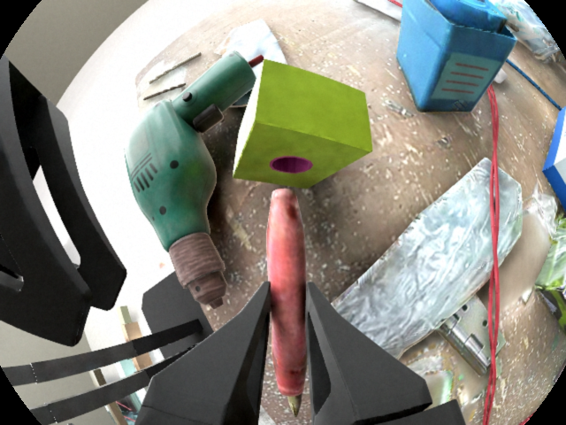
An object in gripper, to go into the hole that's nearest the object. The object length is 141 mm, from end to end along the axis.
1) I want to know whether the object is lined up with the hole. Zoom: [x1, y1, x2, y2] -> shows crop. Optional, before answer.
[190, 120, 420, 350]
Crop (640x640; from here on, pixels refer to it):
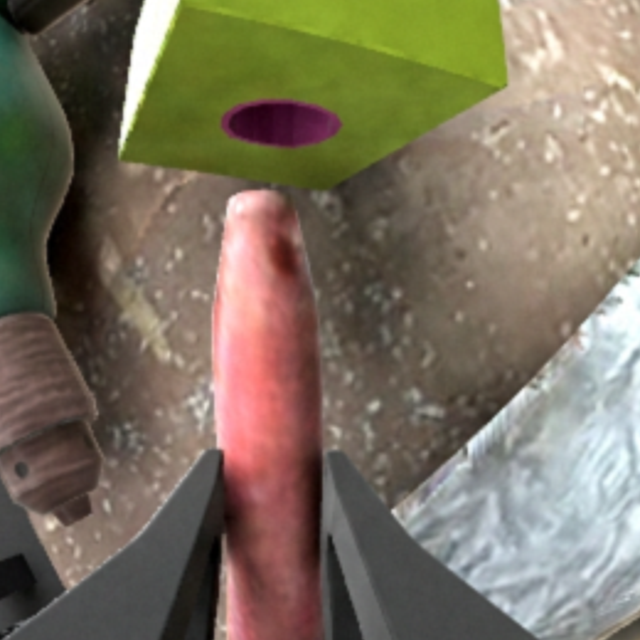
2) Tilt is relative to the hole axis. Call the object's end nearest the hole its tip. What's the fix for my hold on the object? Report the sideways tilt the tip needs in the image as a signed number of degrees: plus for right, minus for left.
5°
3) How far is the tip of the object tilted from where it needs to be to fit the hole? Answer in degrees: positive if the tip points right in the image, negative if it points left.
-5°
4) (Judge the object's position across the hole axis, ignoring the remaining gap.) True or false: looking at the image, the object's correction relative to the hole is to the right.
True
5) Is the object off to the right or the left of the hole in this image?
The left
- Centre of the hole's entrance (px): x=279, y=125
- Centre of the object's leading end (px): x=260, y=200
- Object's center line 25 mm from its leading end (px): x=263, y=331
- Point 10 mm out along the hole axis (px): x=277, y=173
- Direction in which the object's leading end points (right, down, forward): [-0.03, -0.98, 0.18]
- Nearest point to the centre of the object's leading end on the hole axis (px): x=276, y=200
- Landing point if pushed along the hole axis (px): x=264, y=125
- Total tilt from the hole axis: 5°
